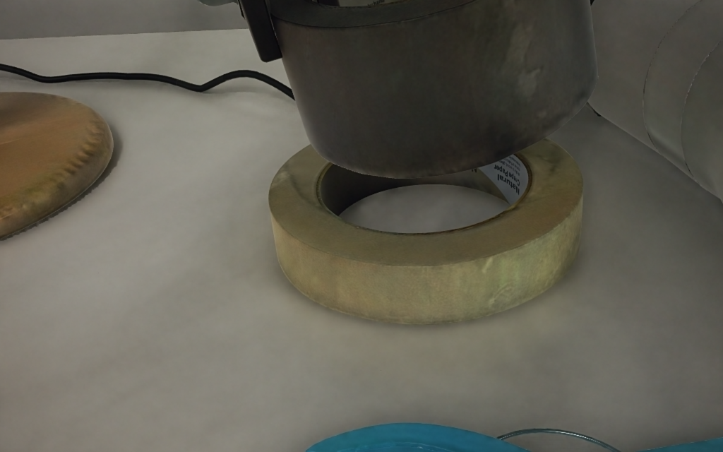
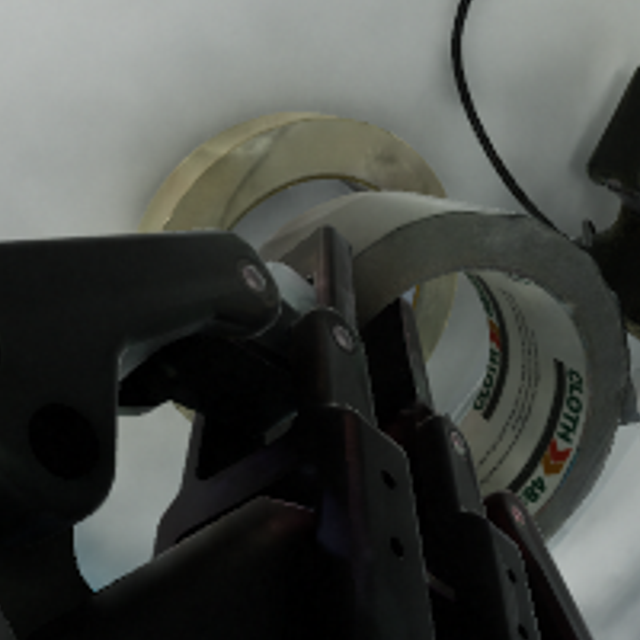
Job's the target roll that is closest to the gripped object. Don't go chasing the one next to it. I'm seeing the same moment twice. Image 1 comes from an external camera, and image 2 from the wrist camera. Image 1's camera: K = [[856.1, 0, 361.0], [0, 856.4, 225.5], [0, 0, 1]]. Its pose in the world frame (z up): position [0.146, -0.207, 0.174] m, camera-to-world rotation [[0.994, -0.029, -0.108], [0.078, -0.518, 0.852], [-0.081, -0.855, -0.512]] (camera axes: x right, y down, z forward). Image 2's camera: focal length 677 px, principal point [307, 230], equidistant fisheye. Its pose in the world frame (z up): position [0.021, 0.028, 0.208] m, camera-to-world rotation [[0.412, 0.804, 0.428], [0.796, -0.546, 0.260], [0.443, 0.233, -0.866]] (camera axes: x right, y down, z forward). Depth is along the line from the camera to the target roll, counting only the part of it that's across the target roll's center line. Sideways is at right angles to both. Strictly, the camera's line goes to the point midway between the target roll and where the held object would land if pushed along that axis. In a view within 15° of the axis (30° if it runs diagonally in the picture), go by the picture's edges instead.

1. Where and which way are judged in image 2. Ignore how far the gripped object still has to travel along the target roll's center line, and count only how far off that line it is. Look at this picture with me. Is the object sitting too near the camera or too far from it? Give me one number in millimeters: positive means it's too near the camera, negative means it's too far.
-8.6 mm

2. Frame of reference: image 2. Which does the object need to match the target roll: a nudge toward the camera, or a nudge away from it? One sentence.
It needs a nudge toward the camera.

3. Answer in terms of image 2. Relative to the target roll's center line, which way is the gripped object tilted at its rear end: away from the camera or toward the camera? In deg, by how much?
toward, 11°

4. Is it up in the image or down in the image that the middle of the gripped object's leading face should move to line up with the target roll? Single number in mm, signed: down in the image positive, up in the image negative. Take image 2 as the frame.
-7.0
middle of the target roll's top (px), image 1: [422, 177]
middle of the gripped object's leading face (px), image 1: [448, 96]
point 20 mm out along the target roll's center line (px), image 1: [419, 129]
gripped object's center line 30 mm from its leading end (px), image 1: [430, 16]
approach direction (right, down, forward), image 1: [0.08, 0.86, 0.51]
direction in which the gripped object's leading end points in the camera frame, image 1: [0.25, 0.79, 0.55]
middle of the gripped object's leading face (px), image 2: [376, 366]
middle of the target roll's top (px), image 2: [318, 296]
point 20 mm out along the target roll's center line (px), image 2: [348, 317]
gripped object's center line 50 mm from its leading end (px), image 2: [462, 433]
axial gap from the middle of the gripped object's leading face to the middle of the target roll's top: 33.6 mm
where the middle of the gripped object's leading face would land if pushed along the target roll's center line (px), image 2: [323, 326]
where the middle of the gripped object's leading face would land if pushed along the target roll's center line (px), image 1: [450, 181]

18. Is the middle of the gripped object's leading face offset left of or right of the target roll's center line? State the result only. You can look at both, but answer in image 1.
right
